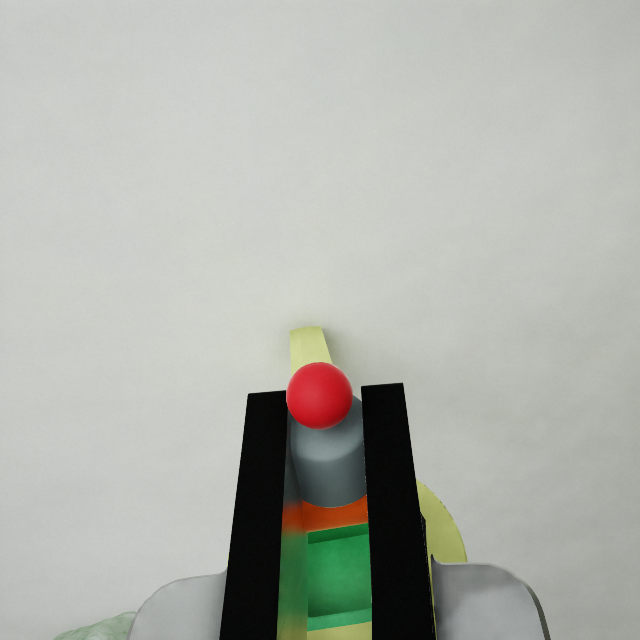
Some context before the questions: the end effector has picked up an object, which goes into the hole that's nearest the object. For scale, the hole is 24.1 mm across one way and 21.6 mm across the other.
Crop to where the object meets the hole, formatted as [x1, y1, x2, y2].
[130, 260, 510, 640]
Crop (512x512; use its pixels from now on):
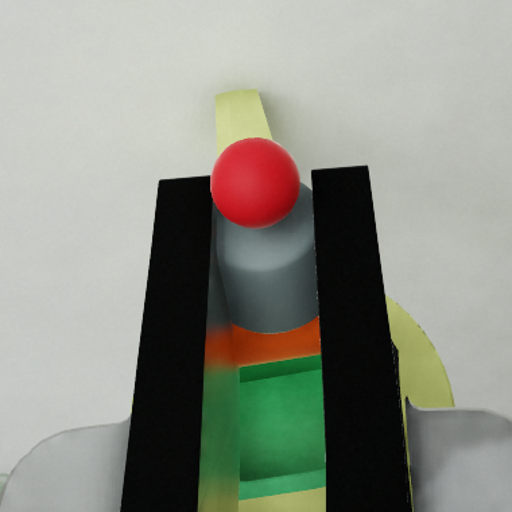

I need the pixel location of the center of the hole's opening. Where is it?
[290, 400]

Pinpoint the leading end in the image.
[280, 311]

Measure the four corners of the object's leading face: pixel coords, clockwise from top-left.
[210, 273], [337, 253], [359, 354], [216, 376]

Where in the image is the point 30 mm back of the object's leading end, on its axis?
[250, 156]

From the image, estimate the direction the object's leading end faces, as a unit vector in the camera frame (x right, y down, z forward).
[0.13, 0.75, 0.65]

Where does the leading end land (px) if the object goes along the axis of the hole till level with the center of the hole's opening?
[289, 397]

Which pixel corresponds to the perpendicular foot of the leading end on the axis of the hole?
[281, 313]

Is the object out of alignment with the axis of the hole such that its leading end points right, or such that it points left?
Right

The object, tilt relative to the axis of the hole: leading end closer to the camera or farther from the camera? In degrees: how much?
0°

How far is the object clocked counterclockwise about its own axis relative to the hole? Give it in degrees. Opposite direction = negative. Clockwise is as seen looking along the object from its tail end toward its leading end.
-2

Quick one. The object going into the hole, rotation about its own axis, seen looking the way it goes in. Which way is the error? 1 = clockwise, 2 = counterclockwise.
1

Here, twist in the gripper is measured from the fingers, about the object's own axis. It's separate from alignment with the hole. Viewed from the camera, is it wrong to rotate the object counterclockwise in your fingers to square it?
Yes

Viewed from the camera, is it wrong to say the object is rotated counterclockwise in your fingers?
No

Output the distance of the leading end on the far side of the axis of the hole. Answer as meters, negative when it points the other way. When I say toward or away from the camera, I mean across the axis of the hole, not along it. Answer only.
0.0004

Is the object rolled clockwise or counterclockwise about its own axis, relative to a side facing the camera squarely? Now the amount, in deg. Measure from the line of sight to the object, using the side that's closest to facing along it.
Clockwise, 3°
